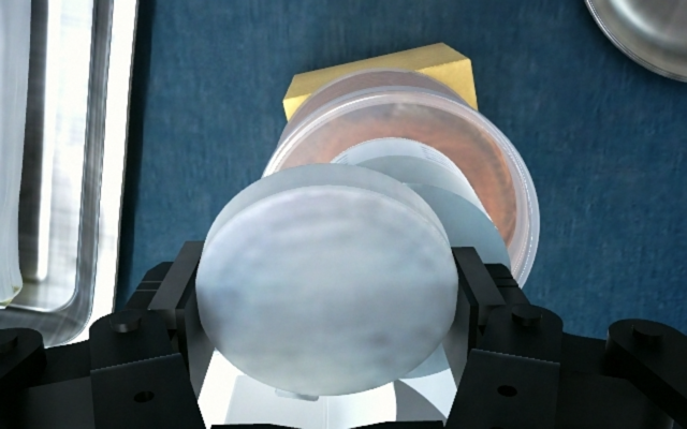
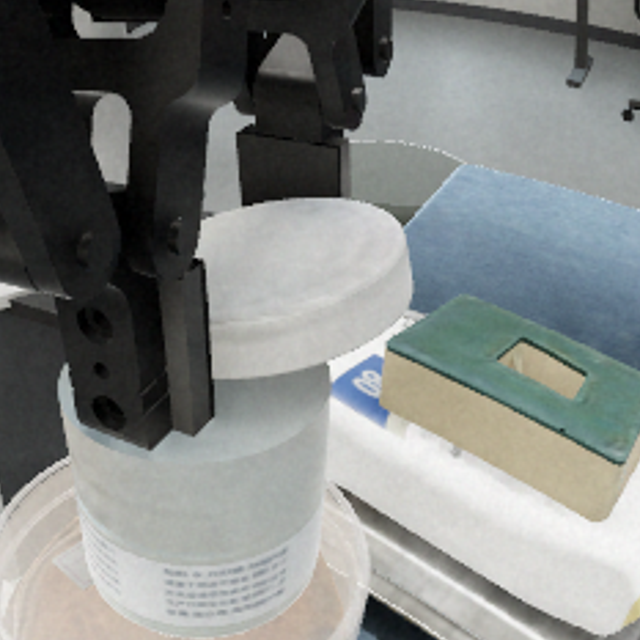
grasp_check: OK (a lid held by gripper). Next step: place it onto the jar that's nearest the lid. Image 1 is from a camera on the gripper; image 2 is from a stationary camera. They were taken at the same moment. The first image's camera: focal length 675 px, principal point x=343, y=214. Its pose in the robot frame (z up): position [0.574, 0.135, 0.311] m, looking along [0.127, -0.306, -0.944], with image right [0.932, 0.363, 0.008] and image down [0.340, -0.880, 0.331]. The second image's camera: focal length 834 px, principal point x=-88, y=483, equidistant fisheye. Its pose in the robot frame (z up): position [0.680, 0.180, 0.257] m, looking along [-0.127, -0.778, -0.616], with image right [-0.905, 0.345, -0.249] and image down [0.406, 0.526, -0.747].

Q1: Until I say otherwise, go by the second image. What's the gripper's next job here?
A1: Tilt the lid's rear end 11 degrees right and 5 degrees closer to the camera, pivoting on its leading end. Move the lid 14.2 mm left and 11.1 mm closer to the camera. Then slide it straight on.
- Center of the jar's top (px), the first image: x=403, y=286
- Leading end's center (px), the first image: x=327, y=272
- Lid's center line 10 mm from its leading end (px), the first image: x=327, y=303
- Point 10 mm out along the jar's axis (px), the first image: x=407, y=307
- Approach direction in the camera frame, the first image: [-0.01, -0.33, 0.94]
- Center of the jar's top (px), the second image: x=194, y=372
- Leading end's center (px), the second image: x=270, y=303
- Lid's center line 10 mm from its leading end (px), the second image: x=258, y=252
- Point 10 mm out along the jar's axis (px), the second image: x=190, y=322
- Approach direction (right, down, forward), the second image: [0.25, 0.75, 0.62]
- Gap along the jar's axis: 7.0 mm
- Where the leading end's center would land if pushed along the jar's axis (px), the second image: x=271, y=337
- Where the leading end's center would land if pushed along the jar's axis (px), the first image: x=327, y=259

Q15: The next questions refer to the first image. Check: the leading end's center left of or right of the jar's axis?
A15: Left

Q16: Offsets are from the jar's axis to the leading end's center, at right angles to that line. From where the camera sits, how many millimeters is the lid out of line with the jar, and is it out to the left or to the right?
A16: 16.0 mm, to the left
